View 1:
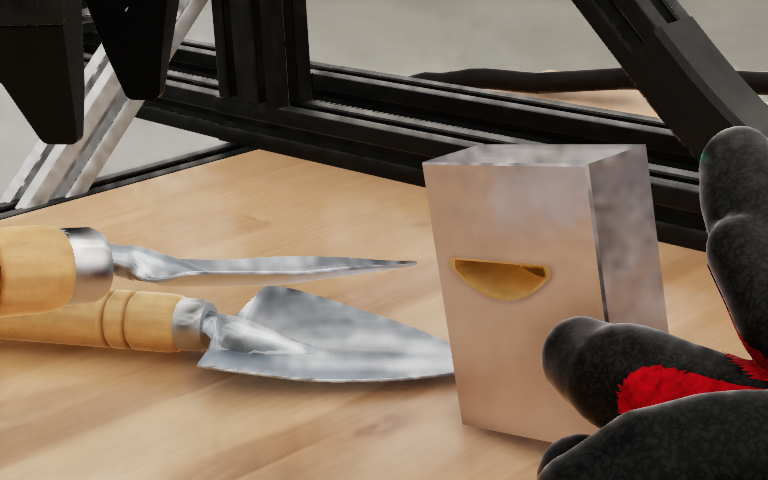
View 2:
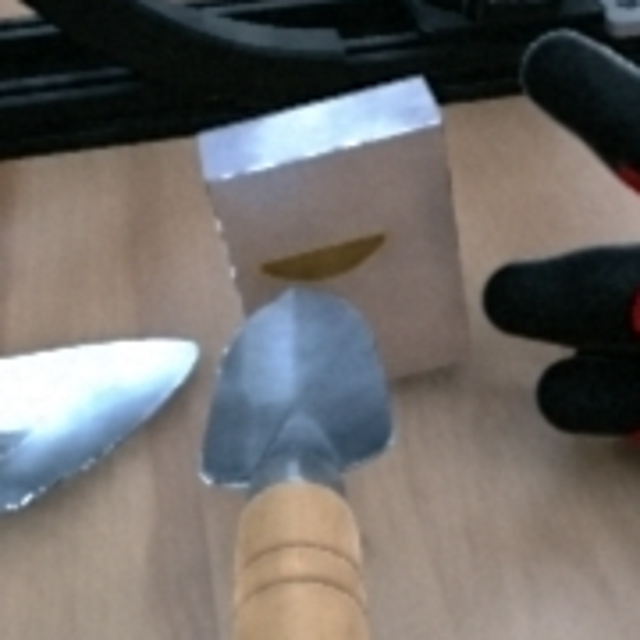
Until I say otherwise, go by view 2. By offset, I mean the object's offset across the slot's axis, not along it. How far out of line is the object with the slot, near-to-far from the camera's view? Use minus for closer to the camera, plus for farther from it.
-8.9 mm
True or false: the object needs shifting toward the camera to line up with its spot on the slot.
False
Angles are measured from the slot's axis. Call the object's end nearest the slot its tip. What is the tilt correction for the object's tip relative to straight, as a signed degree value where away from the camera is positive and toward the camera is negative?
-11°
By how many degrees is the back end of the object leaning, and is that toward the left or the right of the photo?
5°, toward the left.
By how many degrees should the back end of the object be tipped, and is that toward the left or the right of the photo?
5°, toward the right.
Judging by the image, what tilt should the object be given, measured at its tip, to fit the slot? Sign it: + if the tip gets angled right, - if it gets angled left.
-5°
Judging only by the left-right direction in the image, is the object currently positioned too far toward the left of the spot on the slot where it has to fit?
Yes
